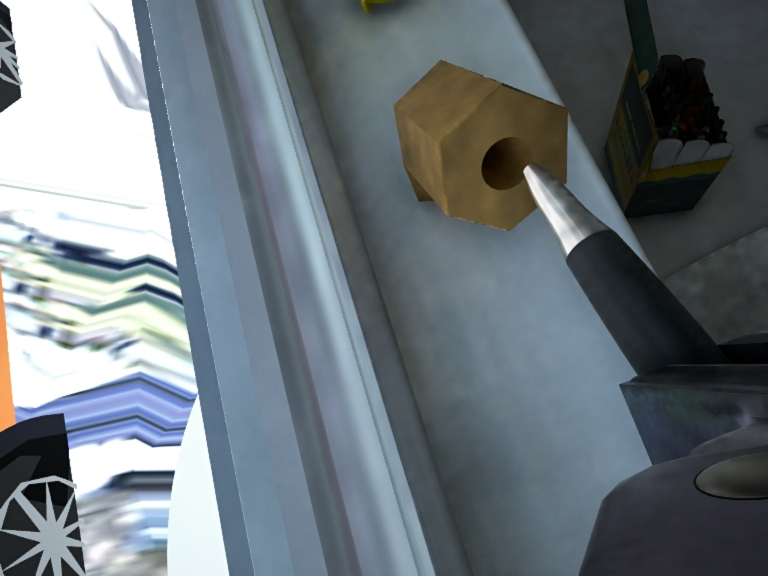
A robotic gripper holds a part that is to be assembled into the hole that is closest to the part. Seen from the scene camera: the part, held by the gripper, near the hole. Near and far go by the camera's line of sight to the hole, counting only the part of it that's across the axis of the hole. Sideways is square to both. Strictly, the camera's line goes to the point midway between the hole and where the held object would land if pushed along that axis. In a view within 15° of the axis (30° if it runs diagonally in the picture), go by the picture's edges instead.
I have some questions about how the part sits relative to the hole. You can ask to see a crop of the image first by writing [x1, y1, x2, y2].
[430, 90, 660, 320]
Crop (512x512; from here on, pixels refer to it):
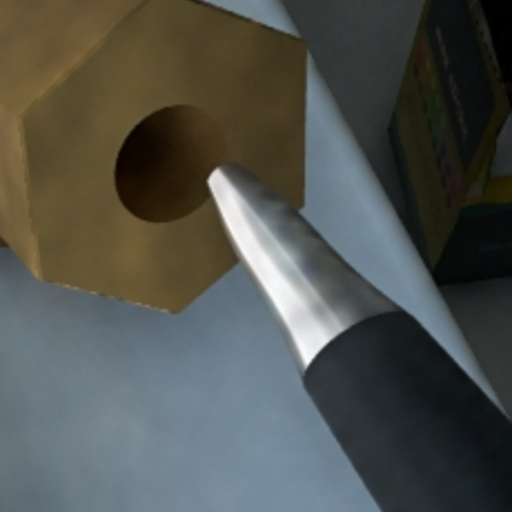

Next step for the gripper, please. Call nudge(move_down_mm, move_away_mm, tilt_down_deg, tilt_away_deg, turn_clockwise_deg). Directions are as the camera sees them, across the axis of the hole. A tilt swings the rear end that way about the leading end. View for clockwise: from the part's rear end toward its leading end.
nudge(1.9, 0.9, -14, -17, 0)

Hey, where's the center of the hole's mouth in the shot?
(170, 165)

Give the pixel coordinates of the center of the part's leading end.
(222, 175)

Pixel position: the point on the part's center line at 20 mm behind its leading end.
(336, 324)

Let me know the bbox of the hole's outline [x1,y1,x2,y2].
[114, 104, 226, 222]

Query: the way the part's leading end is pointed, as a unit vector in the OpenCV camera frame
[-0.31, -0.76, 0.57]

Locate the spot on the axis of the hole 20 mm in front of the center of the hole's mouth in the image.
(268, 233)

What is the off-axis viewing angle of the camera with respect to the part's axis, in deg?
52

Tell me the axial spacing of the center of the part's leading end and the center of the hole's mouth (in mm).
10.3

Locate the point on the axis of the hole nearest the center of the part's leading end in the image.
(217, 197)

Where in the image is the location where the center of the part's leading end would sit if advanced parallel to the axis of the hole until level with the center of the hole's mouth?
(175, 144)
